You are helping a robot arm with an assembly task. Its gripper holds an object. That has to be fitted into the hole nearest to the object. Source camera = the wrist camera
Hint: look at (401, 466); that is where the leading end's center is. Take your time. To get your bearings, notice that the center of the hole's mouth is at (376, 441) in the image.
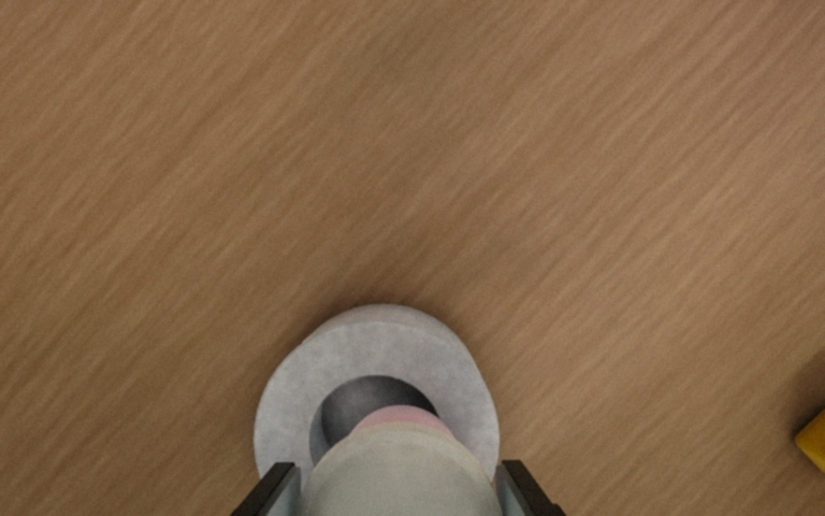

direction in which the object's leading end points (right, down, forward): [-0.01, 0.06, 1.00]
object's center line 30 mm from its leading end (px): (399, 504)

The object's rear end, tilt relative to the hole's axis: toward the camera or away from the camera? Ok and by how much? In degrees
toward, 5.9°

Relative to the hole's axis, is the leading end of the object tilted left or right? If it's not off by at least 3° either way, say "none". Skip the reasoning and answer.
none
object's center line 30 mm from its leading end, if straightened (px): (398, 514)
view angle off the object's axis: 20.7°
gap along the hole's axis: 0.23 cm
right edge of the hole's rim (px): (443, 449)
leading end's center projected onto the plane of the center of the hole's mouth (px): (401, 463)

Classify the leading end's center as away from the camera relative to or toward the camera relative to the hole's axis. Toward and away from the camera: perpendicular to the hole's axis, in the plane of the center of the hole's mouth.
away

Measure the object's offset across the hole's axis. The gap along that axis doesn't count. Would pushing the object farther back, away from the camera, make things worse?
Yes
